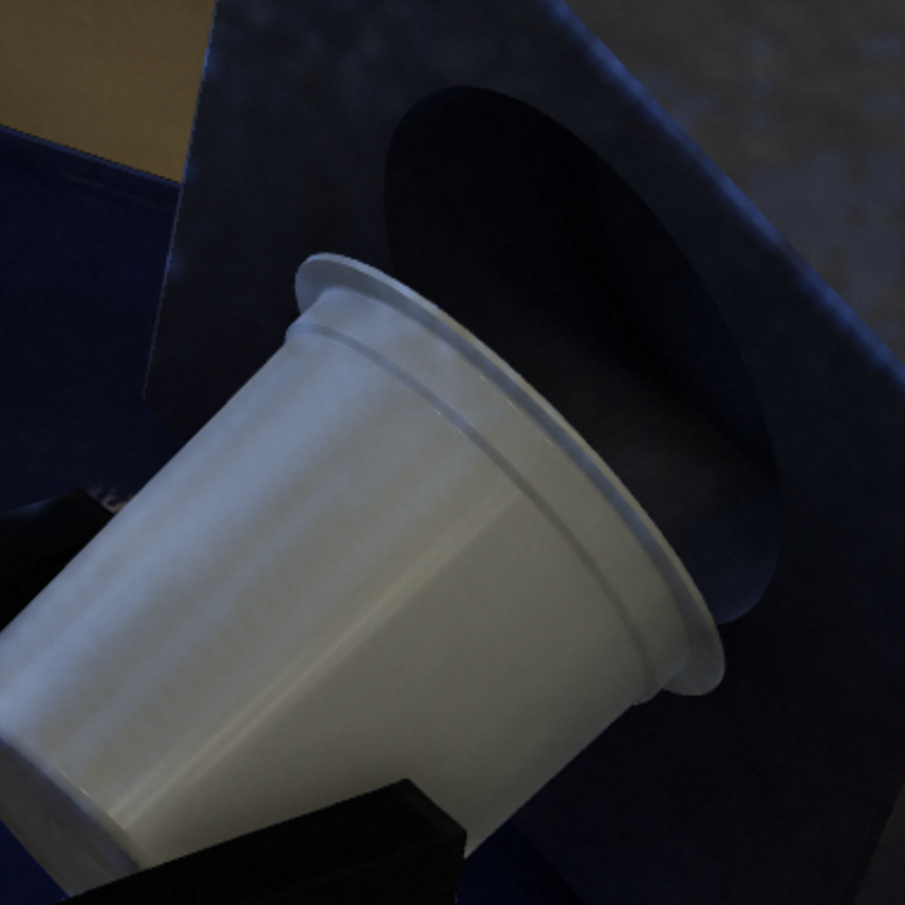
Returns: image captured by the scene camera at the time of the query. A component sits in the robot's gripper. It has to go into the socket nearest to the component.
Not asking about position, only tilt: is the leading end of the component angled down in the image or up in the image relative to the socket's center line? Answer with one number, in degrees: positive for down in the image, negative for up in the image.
-12

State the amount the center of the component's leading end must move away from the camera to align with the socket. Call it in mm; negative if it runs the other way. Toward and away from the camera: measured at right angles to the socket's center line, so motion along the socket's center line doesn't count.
-2.6

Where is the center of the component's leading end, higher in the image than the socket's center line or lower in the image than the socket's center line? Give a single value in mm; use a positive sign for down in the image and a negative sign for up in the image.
5.0

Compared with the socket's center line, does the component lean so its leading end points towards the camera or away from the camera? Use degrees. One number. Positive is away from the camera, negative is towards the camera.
-12

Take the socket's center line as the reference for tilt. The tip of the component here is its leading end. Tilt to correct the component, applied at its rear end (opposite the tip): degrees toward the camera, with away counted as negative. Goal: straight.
12°

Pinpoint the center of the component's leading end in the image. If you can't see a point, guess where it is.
(511,473)

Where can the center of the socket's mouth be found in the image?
(577,359)

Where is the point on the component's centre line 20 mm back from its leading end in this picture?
(336,642)

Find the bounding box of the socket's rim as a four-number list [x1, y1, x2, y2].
[383, 87, 781, 625]

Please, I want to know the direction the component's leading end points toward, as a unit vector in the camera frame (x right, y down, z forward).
[0.68, -0.67, 0.30]

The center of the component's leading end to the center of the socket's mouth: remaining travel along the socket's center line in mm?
9.2 mm

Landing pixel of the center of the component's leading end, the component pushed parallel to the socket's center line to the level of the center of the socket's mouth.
(597,419)

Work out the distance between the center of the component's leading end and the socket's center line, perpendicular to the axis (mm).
5.6
